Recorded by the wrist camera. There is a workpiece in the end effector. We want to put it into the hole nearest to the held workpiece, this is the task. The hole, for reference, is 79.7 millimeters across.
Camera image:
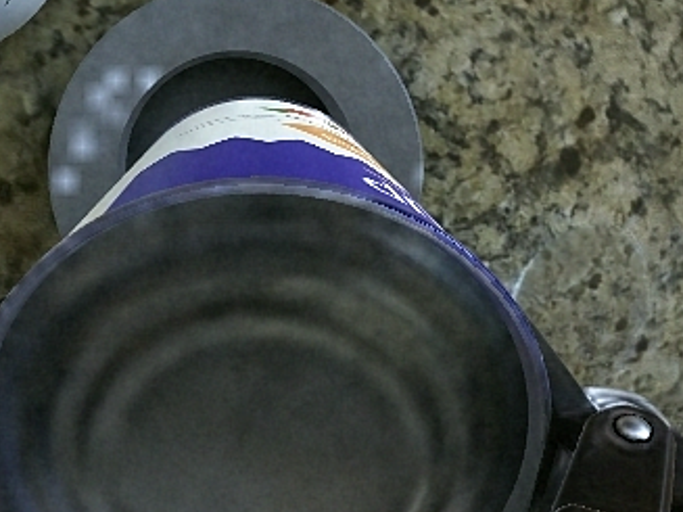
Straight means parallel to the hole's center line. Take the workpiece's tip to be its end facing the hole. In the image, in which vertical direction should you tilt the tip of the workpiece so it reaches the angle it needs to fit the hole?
Down
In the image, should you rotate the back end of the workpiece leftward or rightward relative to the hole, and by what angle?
Rightward, 4°
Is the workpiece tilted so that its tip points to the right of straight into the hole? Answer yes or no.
yes
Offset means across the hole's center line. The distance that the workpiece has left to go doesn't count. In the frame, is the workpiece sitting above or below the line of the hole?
Below
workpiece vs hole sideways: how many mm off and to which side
3 mm, right
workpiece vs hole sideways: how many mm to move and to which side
3 mm, left
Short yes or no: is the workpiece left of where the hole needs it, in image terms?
No
